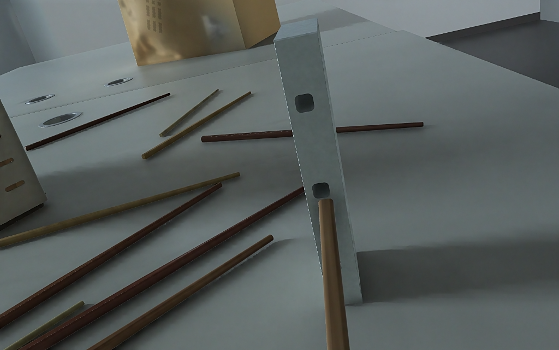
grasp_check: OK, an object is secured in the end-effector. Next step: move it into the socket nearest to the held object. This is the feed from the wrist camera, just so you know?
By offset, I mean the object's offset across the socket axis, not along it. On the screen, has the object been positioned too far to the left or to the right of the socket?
It has been positioned too far to the right.
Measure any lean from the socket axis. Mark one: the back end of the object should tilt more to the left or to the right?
left
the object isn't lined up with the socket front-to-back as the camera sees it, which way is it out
back, away from the camera
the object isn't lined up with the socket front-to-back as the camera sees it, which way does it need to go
forward, toward the camera
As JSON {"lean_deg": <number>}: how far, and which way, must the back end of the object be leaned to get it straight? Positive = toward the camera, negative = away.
{"lean_deg": 4}
